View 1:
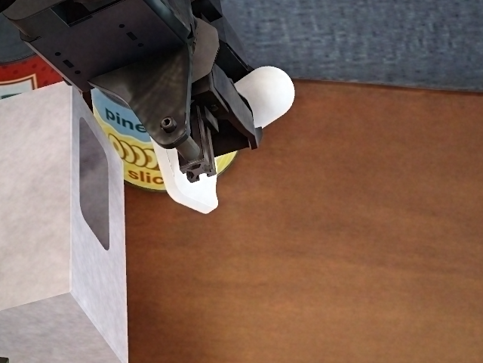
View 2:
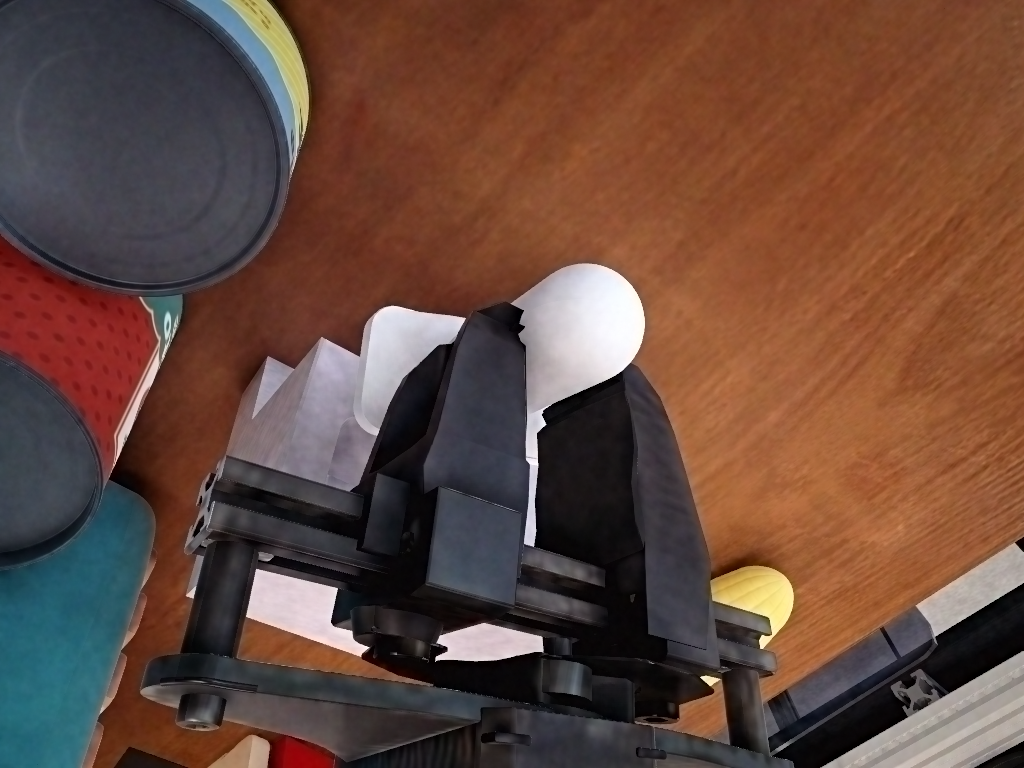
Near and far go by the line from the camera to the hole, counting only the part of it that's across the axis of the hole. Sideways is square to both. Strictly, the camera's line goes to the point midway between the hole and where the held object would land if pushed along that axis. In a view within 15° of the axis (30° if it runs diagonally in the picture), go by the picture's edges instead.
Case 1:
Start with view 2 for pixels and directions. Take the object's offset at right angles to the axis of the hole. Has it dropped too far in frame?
No
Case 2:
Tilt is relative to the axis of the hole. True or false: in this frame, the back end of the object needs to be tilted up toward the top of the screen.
True
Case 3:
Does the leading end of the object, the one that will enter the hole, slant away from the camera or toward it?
away
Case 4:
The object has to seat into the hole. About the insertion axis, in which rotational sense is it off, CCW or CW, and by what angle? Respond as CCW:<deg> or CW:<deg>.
CCW:13
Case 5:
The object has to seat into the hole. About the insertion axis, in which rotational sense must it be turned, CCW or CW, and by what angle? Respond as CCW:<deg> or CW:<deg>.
CW:13
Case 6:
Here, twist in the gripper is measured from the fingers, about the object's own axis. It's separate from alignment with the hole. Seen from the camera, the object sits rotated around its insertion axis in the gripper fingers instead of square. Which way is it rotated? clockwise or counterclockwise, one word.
counterclockwise
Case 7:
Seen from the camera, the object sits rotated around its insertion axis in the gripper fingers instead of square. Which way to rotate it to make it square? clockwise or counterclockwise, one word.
clockwise
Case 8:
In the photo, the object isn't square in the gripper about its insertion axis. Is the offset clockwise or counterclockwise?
Counterclockwise
